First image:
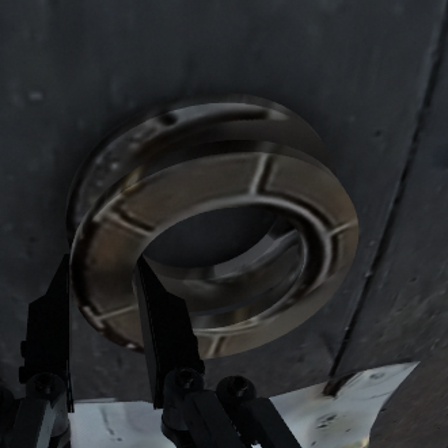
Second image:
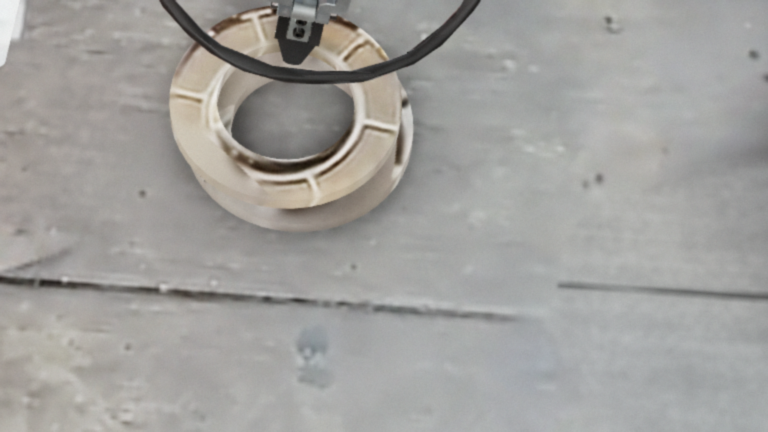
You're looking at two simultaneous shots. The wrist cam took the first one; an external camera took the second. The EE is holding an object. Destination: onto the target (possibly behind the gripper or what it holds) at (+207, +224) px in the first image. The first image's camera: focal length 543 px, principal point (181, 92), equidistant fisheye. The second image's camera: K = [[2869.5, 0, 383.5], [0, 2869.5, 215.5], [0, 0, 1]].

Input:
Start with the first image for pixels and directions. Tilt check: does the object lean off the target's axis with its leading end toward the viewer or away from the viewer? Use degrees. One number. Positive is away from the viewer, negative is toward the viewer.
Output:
+1
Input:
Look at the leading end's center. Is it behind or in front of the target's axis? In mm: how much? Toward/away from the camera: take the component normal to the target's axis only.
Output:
5.7 mm behind
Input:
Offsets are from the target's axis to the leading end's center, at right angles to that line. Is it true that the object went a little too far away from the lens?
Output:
Yes
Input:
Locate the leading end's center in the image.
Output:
(216, 261)
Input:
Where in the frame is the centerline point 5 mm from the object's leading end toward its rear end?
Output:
(219, 271)
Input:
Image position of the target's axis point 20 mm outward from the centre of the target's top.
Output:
(219, 262)
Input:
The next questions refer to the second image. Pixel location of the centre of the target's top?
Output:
(299, 125)
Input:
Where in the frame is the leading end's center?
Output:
(285, 109)
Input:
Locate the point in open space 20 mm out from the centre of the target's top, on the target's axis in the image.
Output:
(298, 101)
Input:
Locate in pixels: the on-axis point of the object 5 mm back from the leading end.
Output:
(286, 103)
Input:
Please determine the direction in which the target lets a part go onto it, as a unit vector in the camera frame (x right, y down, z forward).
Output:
[-0.02, 0.51, 0.86]
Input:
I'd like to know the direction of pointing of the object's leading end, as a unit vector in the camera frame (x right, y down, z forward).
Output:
[-0.04, 0.51, 0.86]
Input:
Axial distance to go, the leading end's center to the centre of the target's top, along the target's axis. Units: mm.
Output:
13.9 mm
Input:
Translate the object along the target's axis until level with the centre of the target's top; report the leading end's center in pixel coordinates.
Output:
(286, 125)
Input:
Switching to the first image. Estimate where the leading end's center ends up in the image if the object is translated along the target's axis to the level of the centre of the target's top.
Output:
(208, 235)
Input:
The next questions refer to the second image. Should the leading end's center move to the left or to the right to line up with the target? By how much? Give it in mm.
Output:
5.8 mm right
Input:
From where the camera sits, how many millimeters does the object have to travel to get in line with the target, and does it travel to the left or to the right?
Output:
5.8 mm, to the right
